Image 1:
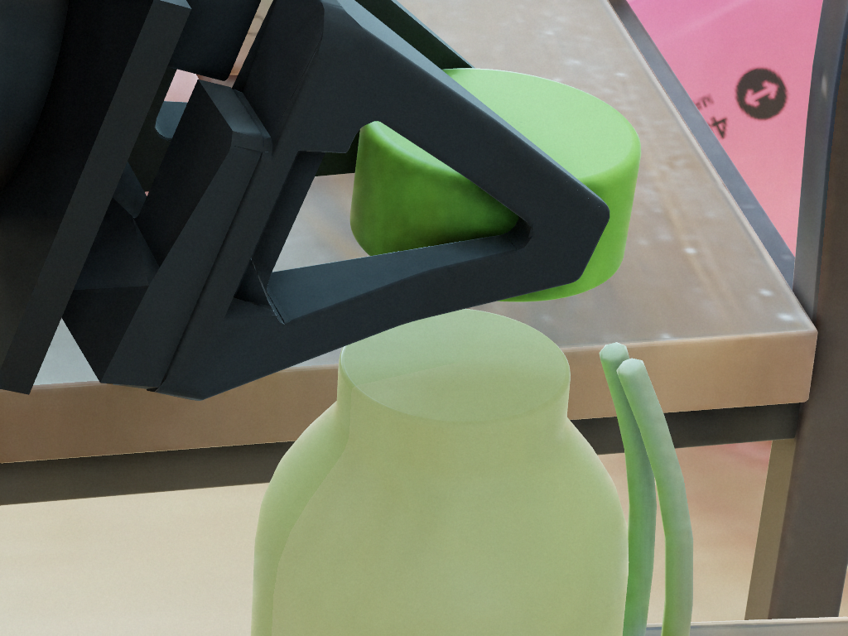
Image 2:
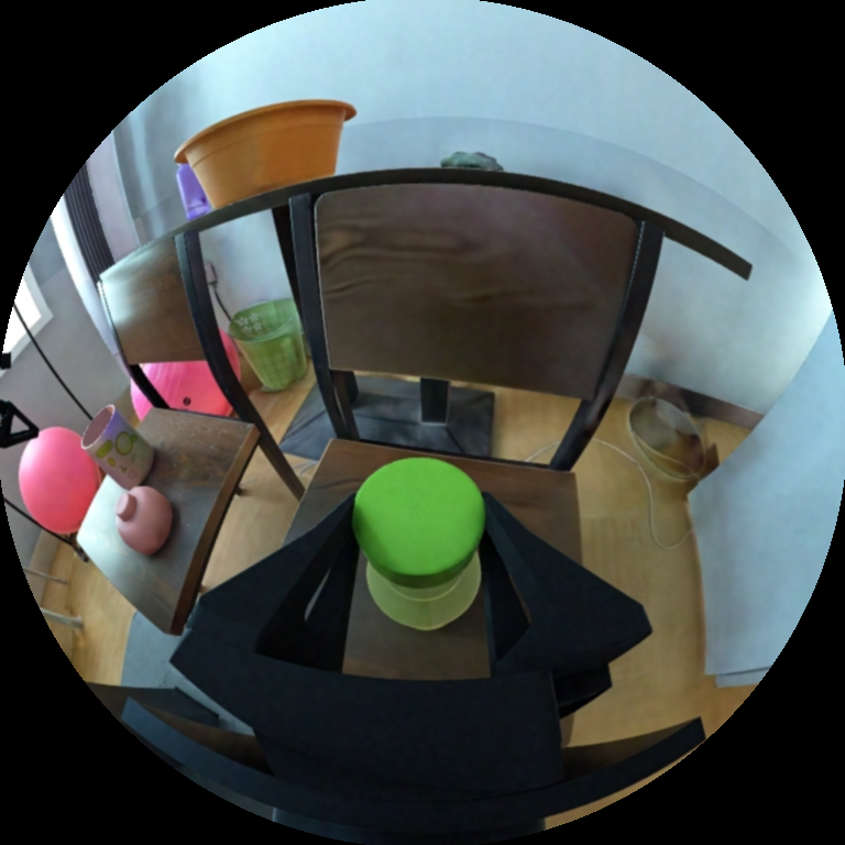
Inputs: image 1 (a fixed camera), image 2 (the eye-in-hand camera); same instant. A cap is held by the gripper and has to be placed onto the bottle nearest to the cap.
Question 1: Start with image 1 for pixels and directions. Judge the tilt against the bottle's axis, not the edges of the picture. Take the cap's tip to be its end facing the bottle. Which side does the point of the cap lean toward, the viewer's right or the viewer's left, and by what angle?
The viewer's left, 4°
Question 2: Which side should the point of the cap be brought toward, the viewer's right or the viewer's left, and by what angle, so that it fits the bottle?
The viewer's right, 4°
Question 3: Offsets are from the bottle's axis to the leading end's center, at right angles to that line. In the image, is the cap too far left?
No
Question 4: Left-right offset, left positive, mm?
-4.1 mm
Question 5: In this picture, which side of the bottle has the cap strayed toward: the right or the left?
It has strayed toward the right.
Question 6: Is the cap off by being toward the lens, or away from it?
Away from the lens, 2.3 mm.
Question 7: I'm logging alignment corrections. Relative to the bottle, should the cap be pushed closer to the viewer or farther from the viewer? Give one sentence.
It should be pushed closer to the viewer.
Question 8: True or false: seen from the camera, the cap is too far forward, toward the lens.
False
